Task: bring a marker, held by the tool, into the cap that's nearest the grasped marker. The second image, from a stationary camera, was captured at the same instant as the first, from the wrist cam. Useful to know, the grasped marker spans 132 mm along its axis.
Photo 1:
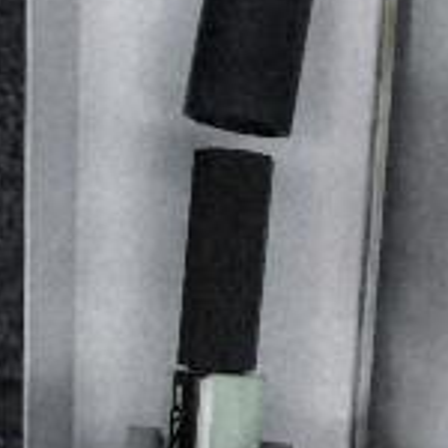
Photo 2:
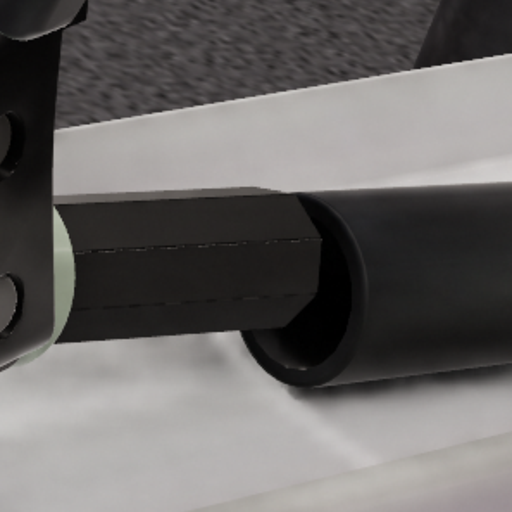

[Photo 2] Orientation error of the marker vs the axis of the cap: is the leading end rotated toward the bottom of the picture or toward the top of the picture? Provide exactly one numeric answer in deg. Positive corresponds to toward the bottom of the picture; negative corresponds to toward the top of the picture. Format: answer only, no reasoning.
1
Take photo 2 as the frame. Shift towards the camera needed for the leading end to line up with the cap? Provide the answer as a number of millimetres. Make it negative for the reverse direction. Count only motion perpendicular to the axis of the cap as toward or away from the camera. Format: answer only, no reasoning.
-2.1
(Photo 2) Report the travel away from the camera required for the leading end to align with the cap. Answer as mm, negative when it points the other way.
2.1
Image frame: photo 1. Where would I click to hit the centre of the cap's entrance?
(236, 126)
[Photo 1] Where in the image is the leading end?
(234, 155)
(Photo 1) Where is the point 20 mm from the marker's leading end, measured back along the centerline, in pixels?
(224, 274)
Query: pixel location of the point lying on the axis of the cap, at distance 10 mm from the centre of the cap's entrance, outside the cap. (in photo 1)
(226, 184)
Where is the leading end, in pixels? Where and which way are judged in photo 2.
(268, 256)
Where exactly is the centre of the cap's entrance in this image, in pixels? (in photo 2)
(295, 290)
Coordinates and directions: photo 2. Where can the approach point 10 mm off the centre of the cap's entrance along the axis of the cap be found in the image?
(220, 297)
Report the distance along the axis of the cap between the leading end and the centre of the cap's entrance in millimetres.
5.3 mm
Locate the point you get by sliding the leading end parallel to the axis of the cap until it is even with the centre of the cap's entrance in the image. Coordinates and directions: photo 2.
(307, 253)
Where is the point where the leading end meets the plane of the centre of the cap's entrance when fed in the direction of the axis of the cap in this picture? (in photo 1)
(240, 123)
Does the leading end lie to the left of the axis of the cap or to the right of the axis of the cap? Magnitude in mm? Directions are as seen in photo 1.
0.6 mm right
